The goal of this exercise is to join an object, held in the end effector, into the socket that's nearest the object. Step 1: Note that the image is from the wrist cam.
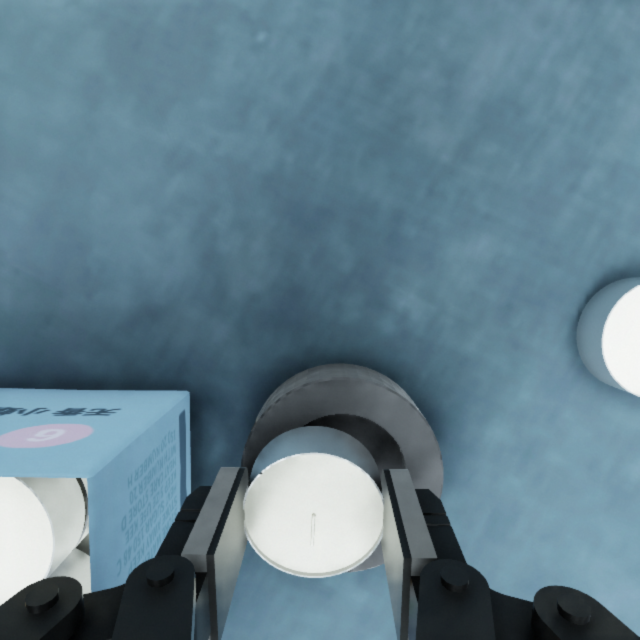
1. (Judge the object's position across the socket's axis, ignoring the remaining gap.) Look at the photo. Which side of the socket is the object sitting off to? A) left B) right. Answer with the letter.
A
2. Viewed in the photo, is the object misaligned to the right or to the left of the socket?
Left
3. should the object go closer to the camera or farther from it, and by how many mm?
farther from the camera, 1 mm
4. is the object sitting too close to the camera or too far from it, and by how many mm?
too close to the camera, 1 mm
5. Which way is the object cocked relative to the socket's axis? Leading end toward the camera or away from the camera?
toward
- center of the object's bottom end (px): (315, 484)
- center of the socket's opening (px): (341, 477)
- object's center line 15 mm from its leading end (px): (313, 517)
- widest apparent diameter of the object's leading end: 130 px
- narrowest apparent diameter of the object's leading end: 114 px
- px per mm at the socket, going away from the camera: 3.2
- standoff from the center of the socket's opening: 5 mm
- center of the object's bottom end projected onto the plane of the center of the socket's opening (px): (315, 476)
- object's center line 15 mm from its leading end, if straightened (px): (314, 509)
